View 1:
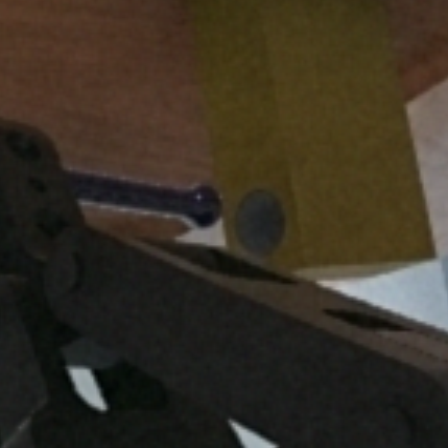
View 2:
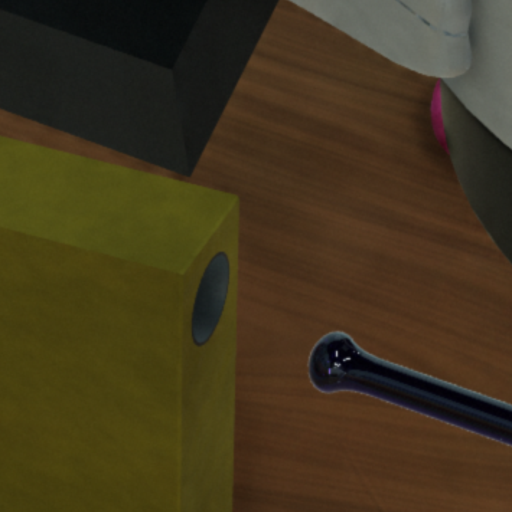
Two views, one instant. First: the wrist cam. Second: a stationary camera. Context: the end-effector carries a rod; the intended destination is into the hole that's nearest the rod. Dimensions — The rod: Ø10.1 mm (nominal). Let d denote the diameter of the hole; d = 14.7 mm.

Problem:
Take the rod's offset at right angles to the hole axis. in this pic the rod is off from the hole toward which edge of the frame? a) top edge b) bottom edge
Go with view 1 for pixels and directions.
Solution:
a
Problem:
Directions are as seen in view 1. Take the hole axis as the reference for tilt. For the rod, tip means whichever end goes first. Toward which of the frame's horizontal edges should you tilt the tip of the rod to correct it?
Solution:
Toward the top edge
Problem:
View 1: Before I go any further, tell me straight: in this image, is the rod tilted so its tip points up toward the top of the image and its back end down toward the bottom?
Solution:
No
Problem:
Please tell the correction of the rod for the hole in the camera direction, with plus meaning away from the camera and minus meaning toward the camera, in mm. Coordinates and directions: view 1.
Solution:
+4.0 mm
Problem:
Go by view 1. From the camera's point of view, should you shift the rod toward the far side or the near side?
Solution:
The far side
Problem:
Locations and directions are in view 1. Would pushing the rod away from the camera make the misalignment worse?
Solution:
No
